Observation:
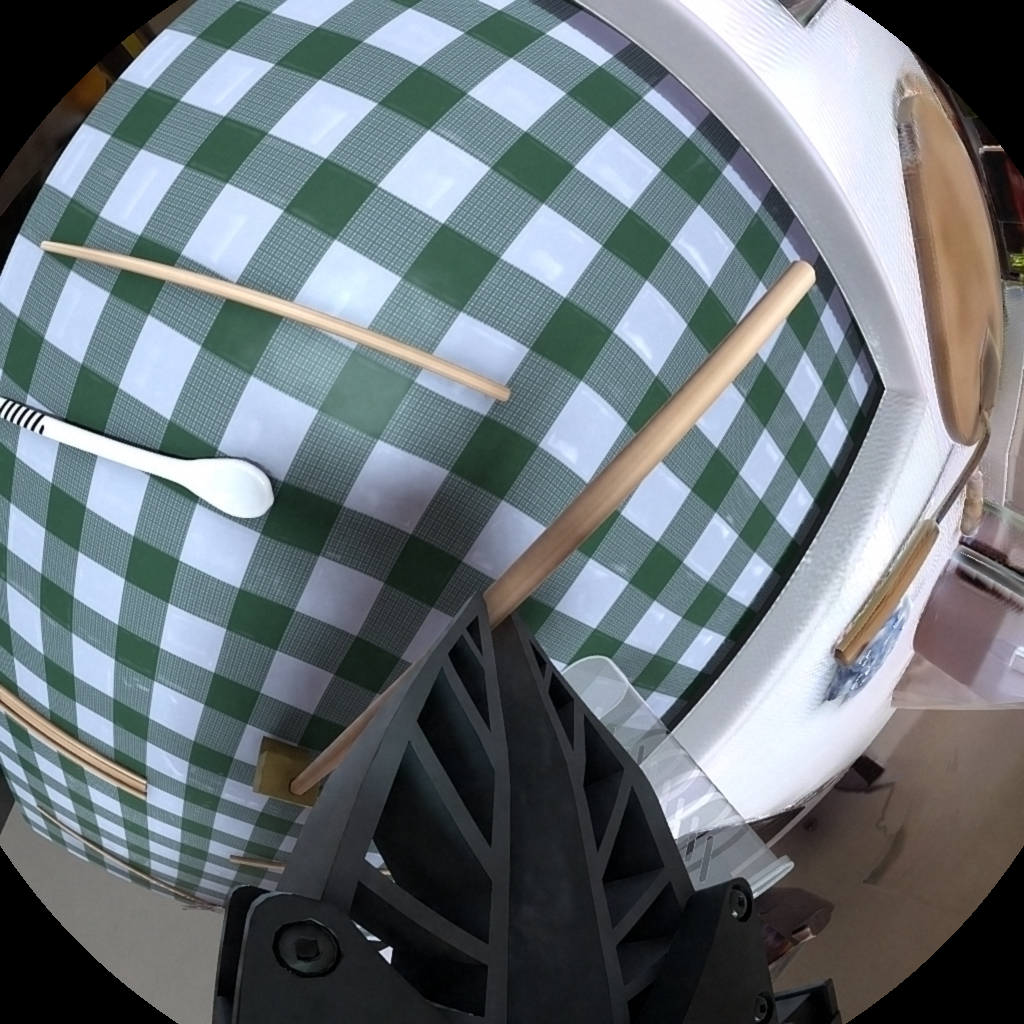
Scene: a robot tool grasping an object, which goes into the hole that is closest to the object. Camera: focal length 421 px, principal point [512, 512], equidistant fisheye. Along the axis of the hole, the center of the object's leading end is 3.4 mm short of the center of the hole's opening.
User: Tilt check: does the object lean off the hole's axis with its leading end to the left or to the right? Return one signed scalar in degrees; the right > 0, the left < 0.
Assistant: -0.7
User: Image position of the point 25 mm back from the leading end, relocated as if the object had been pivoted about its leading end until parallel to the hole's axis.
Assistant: [305, 788]
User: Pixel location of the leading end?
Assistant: [296, 788]
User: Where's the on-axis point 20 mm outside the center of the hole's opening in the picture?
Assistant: [305, 786]
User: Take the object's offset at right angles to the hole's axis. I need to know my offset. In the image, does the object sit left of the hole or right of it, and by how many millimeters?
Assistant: Left of it, 1.2 mm
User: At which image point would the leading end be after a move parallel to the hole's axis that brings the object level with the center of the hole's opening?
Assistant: [295, 788]
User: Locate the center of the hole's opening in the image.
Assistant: [297, 787]
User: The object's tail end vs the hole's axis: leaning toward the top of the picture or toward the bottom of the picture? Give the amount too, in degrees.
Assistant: 10.9° up
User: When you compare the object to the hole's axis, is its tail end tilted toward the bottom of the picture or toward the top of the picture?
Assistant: up
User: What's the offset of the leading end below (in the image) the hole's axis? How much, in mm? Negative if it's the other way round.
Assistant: 1.2
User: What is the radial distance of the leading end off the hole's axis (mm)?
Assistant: 1.7
